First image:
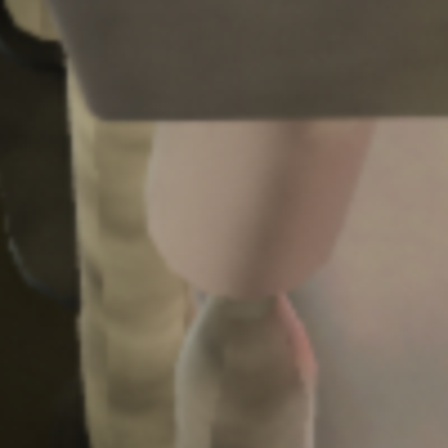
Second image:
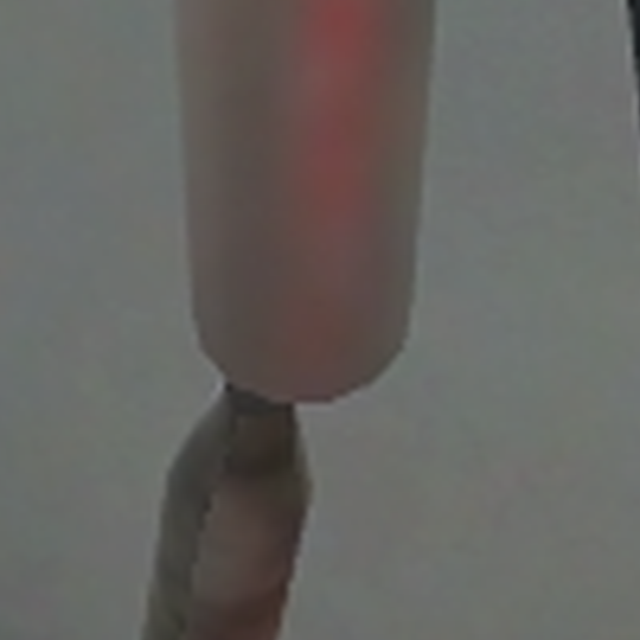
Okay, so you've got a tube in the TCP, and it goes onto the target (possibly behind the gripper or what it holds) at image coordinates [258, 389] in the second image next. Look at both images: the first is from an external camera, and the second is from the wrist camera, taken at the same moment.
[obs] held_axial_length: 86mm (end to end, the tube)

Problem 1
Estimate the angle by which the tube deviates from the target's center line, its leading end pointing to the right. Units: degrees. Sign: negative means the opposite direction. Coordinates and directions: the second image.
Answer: +5
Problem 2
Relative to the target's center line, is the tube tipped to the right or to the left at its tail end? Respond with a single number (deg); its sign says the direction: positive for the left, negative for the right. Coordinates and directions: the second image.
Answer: +5
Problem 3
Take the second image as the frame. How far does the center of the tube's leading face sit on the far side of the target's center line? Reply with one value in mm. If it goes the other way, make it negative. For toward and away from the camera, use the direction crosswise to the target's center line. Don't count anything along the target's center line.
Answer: +0.3
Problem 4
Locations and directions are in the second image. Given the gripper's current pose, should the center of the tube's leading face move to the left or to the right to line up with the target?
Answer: left
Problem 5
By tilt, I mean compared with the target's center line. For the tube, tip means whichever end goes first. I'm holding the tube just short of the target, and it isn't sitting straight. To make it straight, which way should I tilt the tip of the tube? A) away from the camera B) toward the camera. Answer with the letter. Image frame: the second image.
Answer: B
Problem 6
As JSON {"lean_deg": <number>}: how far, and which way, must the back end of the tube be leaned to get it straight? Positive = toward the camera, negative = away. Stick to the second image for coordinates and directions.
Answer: {"lean_deg": -5}
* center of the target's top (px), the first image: [246, 290]
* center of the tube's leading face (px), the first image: [245, 205]
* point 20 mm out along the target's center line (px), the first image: [248, 149]
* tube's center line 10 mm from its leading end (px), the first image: [260, 148]
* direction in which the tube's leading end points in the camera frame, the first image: [-0.24, 0.41, 0.88]
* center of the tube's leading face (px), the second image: [302, 309]
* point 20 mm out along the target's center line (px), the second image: [294, 201]
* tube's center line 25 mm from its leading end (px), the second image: [304, 68]
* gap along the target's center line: 9.2 mm
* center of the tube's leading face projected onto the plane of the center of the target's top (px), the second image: [285, 389]
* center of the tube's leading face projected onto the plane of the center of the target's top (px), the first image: [244, 268]
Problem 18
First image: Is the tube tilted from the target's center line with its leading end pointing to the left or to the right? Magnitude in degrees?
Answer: left, 5 degrees
